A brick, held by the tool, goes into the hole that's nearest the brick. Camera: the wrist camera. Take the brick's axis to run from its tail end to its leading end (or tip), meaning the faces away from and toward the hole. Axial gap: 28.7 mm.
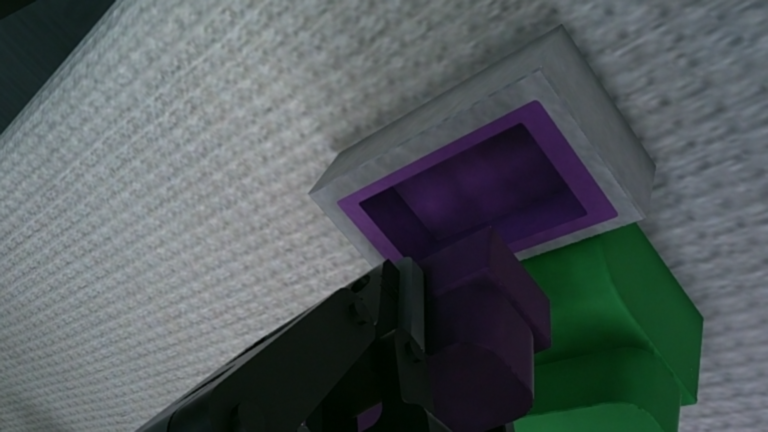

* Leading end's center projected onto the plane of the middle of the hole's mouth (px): [458, 245]
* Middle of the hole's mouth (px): [464, 208]
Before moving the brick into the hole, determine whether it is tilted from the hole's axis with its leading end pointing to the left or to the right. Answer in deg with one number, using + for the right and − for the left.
-10
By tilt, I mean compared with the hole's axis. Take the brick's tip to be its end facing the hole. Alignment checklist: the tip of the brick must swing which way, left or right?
right
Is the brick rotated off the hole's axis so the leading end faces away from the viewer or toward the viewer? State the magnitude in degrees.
Away, 10°
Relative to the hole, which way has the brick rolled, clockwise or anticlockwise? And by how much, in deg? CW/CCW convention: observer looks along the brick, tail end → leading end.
Clockwise, 2°
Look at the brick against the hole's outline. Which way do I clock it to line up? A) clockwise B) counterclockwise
B
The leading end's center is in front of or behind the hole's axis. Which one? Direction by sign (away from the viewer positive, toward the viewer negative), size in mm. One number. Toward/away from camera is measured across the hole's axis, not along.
+15.4
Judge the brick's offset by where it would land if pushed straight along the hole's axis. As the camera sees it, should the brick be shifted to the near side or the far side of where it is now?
the near side
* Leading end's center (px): [429, 307]
